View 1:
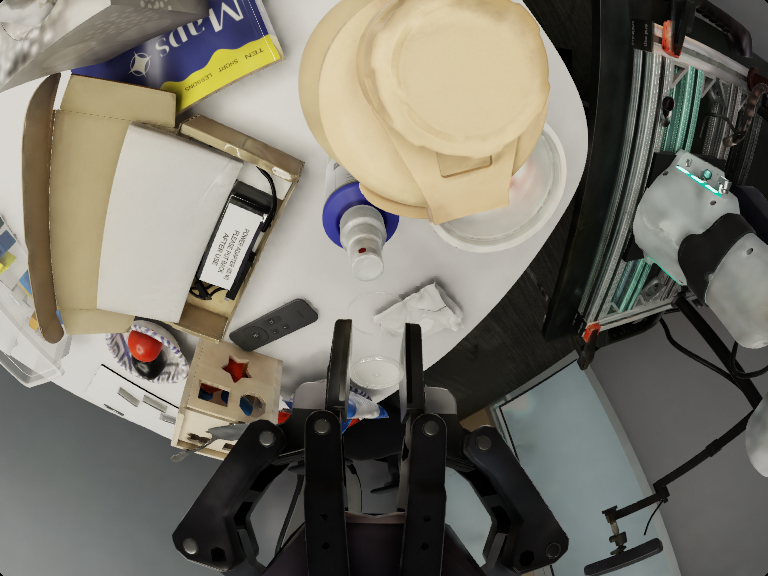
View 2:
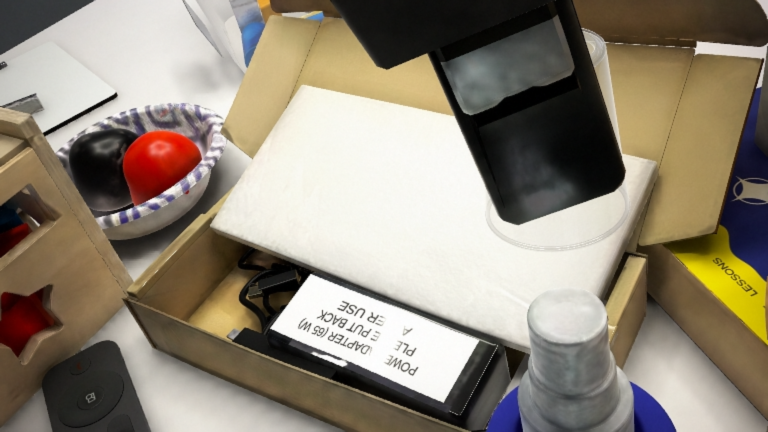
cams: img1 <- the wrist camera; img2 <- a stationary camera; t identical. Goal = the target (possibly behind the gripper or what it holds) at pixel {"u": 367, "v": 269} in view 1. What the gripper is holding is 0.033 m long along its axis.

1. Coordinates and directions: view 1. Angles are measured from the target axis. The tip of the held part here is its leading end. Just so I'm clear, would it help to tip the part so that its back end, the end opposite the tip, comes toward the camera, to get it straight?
No

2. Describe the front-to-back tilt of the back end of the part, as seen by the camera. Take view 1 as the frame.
Leaning toward the camera

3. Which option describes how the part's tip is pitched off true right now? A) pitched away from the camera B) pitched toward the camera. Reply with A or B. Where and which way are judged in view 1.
A

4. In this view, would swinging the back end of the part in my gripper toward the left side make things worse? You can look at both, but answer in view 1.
Yes

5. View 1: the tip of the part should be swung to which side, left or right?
left

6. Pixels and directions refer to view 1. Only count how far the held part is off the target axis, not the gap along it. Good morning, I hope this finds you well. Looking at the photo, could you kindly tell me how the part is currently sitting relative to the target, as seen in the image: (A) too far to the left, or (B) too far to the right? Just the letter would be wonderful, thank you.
B
